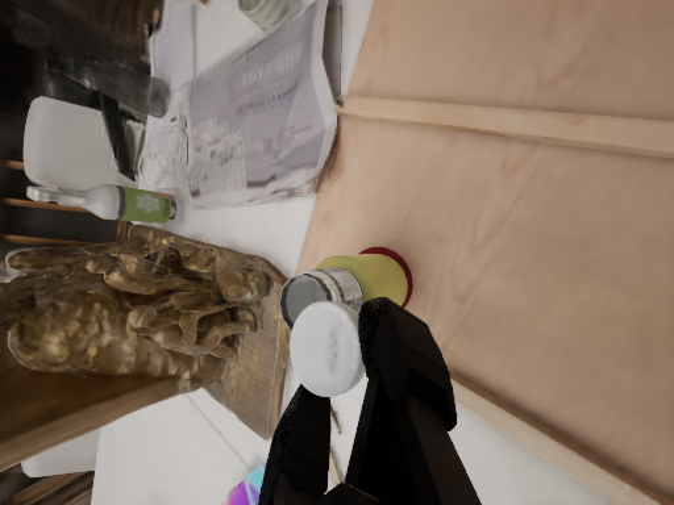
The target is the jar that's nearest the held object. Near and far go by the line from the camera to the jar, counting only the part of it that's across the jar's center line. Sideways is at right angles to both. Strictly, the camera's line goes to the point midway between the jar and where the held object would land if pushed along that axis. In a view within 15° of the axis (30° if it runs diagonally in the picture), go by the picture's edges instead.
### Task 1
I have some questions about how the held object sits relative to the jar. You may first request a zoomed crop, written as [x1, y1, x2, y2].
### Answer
[230, 200, 500, 470]
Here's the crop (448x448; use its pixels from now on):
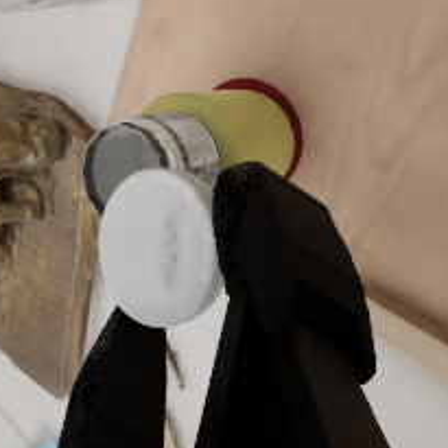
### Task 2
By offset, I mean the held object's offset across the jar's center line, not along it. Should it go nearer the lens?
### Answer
No
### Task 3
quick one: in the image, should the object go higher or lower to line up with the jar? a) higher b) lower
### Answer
a
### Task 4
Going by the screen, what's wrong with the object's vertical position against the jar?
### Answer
It's low
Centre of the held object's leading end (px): [167, 242]
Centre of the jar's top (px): [119, 177]
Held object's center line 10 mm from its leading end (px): [151, 244]
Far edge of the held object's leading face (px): [116, 258]
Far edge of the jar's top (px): [84, 193]
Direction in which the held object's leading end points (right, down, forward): [0.59, 0.19, 0.78]
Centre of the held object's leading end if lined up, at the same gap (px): [92, 184]
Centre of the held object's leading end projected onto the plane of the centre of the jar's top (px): [191, 229]
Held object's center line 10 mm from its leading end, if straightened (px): [153, 249]
